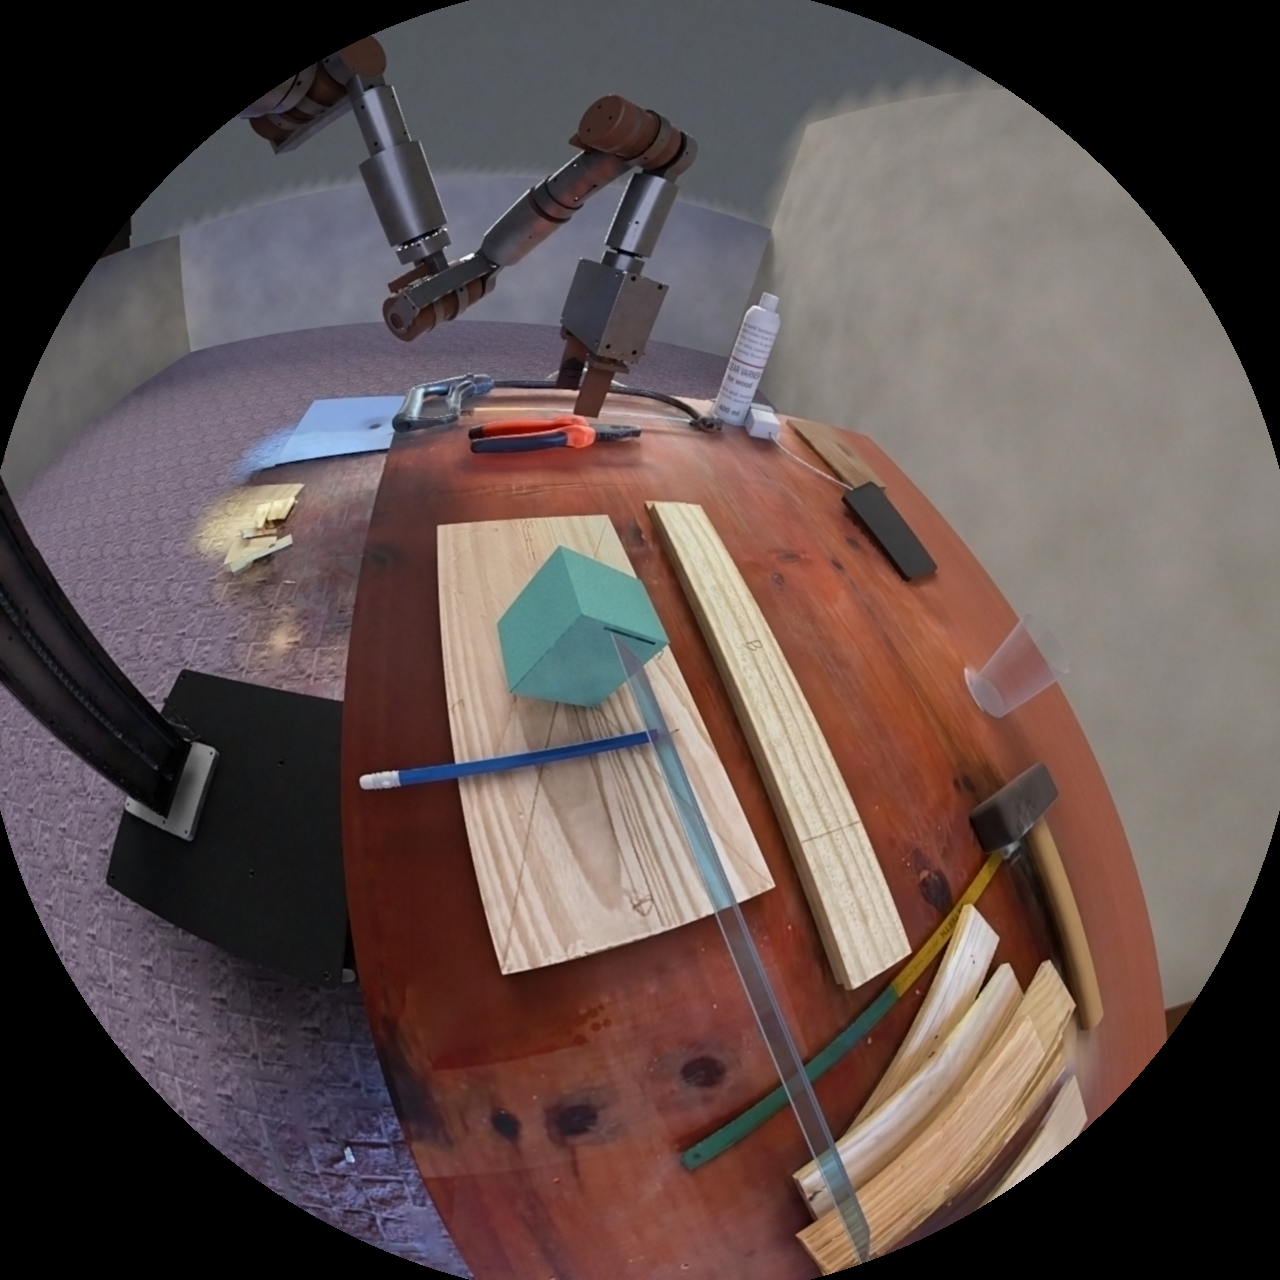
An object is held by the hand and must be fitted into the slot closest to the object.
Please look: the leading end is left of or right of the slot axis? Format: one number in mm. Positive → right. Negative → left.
-4
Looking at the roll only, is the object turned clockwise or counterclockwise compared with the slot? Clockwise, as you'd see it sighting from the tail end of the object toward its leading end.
Clockwise
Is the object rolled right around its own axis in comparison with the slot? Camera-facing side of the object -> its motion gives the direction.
Yes
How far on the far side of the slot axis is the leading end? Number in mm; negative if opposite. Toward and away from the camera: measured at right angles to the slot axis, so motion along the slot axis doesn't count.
+2
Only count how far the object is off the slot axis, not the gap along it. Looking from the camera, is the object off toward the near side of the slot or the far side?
Far side
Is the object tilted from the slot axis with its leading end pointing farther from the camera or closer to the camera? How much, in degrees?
0.3° farther
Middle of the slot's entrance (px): [631, 636]
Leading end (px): [626, 648]
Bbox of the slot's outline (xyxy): [602, 626, 656, 645]
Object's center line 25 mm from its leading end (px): [643, 692]
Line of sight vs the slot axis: 55.4°
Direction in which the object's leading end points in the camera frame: [-0.31, -0.77, 0.56]
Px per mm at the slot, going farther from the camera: 1.2
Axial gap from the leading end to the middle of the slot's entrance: 4 mm
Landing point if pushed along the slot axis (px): [624, 641]
